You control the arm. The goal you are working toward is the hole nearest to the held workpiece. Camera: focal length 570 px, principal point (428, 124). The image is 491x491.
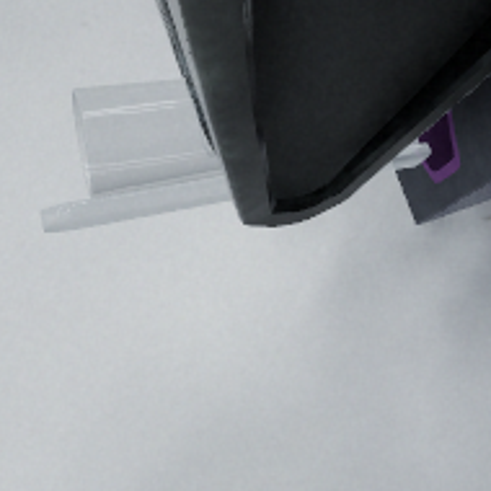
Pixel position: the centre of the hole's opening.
(420, 107)
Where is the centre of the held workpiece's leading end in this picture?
(406, 111)
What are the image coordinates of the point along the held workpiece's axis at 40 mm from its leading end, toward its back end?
(78, 160)
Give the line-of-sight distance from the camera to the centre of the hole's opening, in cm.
8.1 cm
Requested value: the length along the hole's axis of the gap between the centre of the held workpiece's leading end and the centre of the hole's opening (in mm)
2 mm
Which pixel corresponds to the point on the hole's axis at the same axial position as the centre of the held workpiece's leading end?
(408, 110)
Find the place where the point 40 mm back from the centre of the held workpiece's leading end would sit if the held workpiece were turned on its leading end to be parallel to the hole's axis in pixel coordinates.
(83, 184)
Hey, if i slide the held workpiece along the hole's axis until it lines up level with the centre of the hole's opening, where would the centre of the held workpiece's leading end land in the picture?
(417, 108)
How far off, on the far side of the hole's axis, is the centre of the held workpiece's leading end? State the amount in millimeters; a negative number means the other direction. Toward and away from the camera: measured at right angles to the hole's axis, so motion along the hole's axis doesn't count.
1
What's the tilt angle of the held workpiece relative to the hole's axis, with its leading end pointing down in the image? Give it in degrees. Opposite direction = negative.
4
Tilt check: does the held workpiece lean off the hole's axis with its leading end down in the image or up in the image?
down
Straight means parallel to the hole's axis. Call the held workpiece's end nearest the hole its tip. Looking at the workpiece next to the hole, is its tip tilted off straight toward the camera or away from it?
Its tip is tilted off away from the camera.
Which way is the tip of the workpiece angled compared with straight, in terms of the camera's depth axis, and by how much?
Away from the camera, 3°
